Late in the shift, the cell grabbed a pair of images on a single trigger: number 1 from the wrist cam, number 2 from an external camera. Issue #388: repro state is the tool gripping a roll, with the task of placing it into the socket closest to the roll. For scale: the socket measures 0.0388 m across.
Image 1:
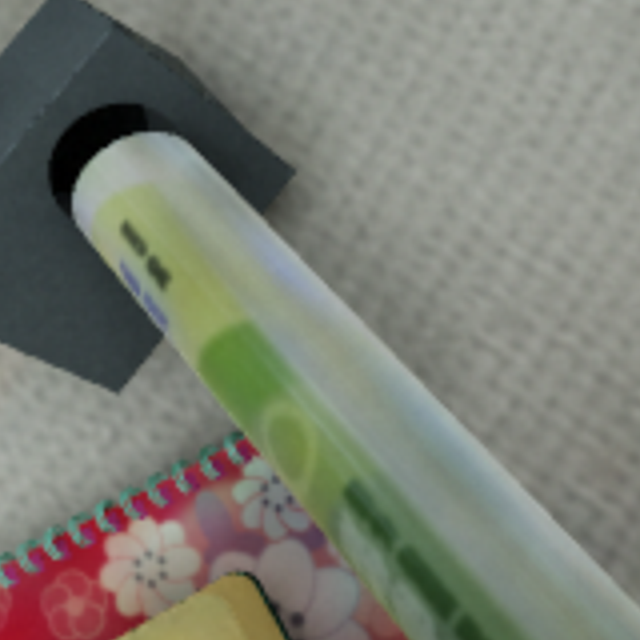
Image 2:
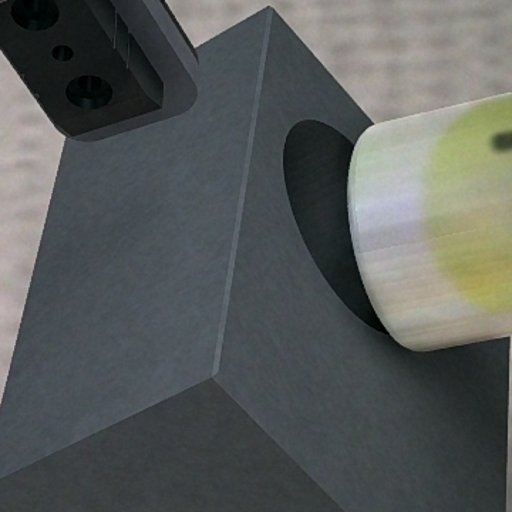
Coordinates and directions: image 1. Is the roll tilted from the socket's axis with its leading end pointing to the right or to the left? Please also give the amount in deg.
left, 2.9 degrees
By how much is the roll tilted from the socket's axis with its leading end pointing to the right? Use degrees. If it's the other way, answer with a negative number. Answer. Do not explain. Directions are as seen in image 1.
-2.9
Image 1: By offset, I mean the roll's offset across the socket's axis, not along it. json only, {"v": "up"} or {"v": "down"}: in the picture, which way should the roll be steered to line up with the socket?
{"v": "up"}
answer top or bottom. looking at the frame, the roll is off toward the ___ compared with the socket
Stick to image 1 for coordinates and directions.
bottom
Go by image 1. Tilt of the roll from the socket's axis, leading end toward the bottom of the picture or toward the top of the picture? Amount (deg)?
up, 13.4 degrees
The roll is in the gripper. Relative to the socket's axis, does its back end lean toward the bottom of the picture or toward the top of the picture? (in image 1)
down
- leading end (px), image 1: (137, 187)
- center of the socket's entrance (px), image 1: (122, 169)
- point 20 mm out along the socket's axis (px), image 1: (150, 195)
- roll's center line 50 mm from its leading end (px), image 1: (229, 292)
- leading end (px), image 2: (391, 239)
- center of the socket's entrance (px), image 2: (354, 226)
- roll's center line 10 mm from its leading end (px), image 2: (448, 227)
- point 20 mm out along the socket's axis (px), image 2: (456, 174)
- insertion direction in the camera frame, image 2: [-0.75, 0.39, 0.53]
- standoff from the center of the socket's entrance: 4 mm
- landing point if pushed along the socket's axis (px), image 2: (369, 250)
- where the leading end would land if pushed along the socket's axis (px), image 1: (131, 182)
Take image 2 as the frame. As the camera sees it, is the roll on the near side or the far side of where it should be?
the far side
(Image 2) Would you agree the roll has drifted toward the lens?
No
